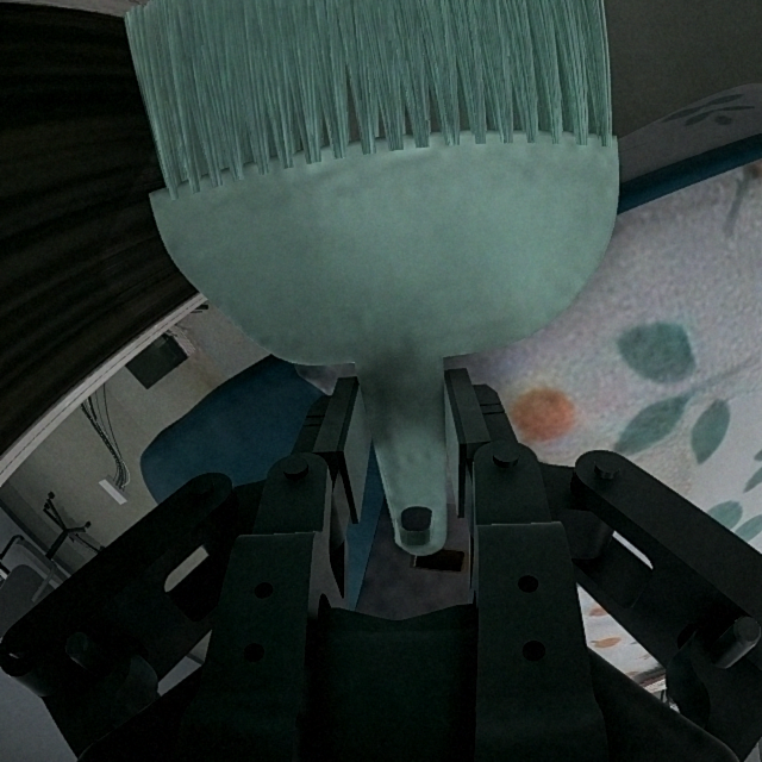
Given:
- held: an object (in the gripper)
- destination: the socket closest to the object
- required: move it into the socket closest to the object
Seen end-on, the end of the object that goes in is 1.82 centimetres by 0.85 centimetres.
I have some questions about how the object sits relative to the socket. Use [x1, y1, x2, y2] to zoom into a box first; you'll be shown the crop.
[320, 420, 520, 620]
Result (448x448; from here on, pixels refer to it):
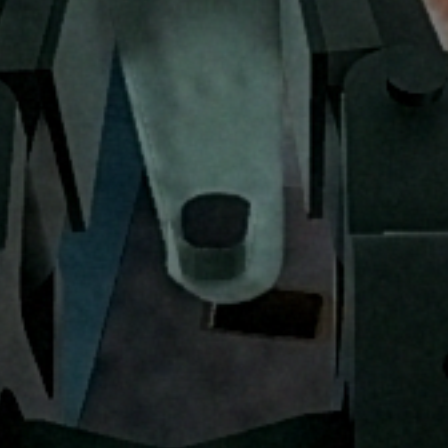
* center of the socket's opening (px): (268, 311)
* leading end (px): (230, 287)
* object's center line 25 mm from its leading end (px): (220, 187)
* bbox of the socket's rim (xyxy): [209, 282, 324, 340]
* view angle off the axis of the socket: 31°
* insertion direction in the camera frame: [0.02, 0.84, 0.55]
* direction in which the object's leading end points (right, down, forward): [0.13, 0.88, 0.46]
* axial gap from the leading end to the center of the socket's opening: 8.2 mm
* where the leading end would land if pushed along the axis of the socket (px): (227, 312)
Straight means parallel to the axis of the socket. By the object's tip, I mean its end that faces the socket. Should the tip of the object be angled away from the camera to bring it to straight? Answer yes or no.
yes
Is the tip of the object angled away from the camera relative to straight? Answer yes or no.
no
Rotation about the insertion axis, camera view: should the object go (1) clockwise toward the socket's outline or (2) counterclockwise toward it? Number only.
1
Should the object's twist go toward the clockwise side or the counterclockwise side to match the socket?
clockwise
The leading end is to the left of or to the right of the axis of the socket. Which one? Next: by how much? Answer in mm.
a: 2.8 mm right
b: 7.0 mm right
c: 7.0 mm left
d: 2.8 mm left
c
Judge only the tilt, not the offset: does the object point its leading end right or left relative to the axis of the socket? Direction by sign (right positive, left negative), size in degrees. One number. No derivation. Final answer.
+8
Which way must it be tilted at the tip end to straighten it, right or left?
left
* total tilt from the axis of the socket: 9°
